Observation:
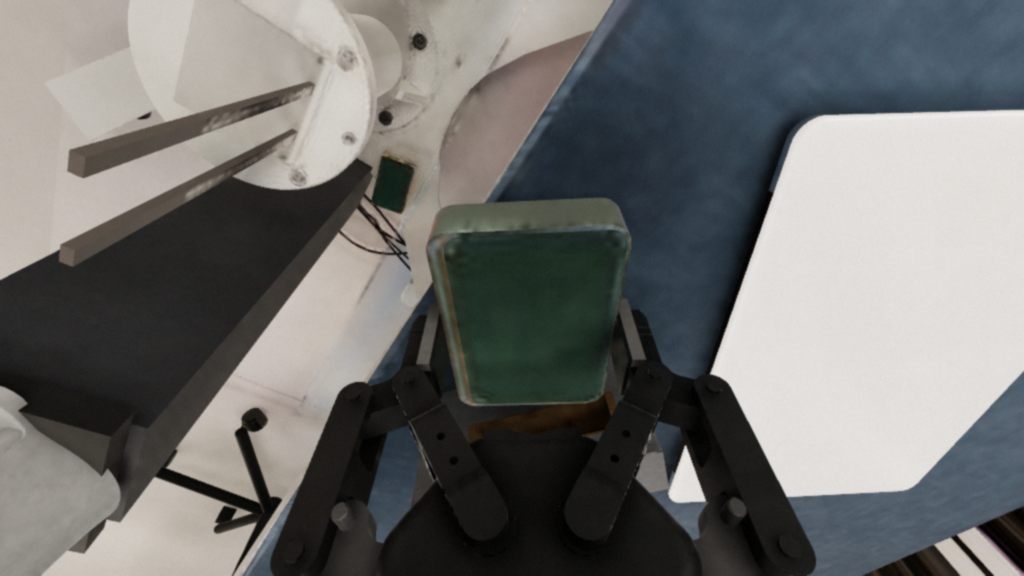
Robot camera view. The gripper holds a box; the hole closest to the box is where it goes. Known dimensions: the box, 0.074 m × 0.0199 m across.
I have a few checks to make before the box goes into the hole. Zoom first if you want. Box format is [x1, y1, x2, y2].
[290, 100, 720, 530]
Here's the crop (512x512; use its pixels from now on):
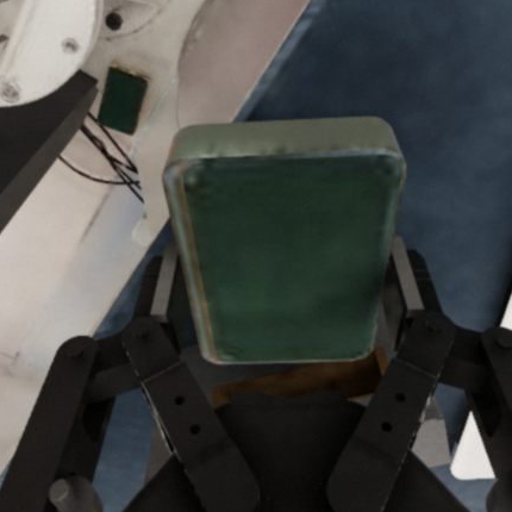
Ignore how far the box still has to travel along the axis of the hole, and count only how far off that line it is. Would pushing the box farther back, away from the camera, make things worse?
Yes
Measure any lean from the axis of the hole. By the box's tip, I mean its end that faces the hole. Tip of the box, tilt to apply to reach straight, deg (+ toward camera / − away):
12°
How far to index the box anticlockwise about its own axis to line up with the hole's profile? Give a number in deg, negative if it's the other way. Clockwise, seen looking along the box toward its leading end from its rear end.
4
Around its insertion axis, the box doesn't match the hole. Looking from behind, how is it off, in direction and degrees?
Clockwise by 4°
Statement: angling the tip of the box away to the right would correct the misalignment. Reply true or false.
true
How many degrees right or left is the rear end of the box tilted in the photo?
12° right.
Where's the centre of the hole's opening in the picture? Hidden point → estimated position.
[298, 388]
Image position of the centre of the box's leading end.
[286, 344]
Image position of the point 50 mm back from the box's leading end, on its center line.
[284, 269]
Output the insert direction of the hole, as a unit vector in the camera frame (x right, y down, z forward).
[0.30, 0.80, 0.53]
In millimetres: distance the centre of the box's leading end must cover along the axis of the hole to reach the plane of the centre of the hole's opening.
19 mm
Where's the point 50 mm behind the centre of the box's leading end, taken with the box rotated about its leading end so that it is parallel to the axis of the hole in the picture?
[251, 261]
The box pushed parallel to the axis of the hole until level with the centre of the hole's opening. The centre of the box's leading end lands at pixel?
[297, 371]
